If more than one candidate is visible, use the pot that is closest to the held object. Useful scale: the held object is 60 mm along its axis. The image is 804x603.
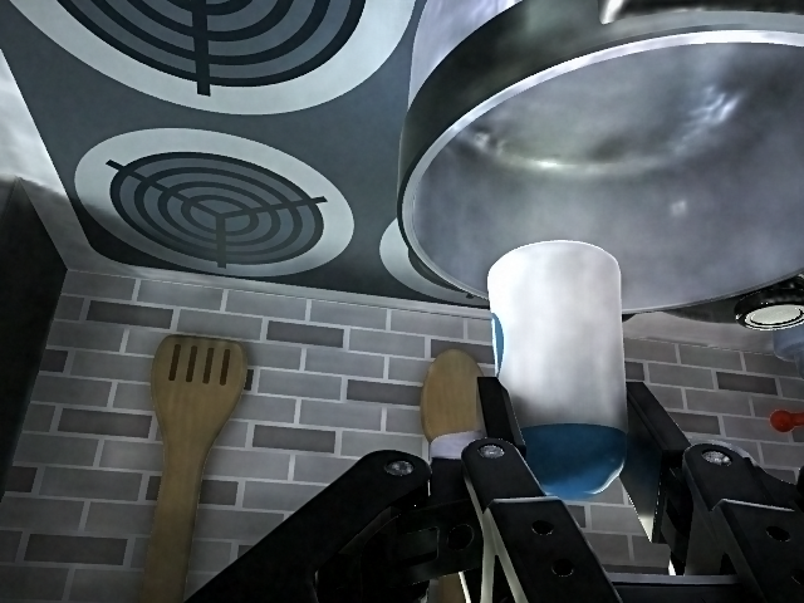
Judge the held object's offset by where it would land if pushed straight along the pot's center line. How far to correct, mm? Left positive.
-23.0 mm
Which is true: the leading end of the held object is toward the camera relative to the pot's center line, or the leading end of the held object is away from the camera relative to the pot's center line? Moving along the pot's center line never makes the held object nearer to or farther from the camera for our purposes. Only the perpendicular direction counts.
Away
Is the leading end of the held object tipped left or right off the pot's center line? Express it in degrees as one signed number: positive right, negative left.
0
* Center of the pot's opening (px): (639, 220)
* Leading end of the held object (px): (551, 267)
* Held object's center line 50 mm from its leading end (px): (565, 455)
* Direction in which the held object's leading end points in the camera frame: [0.03, -0.91, 0.41]
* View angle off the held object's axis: 63°
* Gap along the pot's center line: 7.2 mm
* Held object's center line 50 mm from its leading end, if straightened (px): (564, 455)
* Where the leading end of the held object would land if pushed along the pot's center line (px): (550, 244)
